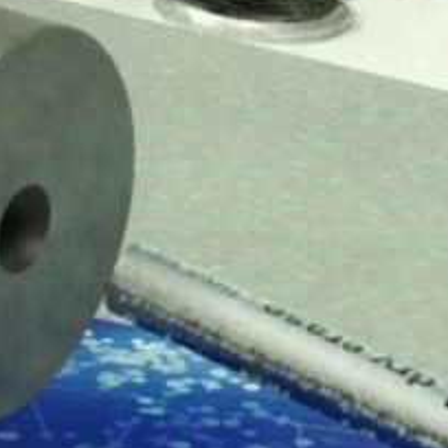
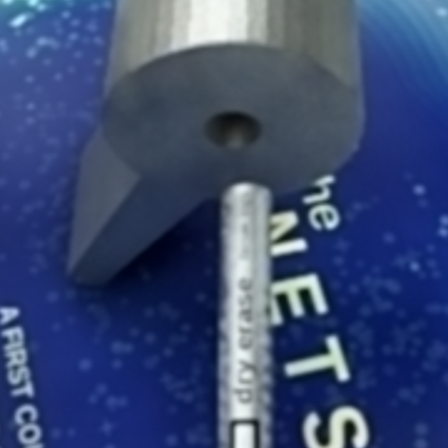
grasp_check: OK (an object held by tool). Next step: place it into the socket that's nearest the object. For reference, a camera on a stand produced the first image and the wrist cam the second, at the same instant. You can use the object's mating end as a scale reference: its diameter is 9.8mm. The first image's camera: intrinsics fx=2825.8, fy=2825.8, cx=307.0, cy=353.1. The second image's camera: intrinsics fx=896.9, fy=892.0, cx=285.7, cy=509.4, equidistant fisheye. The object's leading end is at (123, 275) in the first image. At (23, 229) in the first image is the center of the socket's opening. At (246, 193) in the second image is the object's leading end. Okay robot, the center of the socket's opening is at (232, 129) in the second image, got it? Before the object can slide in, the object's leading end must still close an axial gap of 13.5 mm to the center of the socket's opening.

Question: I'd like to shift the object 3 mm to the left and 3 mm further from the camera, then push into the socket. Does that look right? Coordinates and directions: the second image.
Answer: Not yet. That move goes the wrong way. Tilt the object's back end 7.8 degrees nearer to the camera, pivoting on its leading end. Shift the object 3 mm to the left and 3 mm nearer to the camera. Then slide it straight in.
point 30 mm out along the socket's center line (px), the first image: (225, 293)
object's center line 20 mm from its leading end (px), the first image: (257, 338)
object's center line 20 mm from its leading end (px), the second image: (246, 286)
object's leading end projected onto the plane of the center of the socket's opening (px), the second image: (247, 140)
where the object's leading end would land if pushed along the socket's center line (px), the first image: (35, 247)
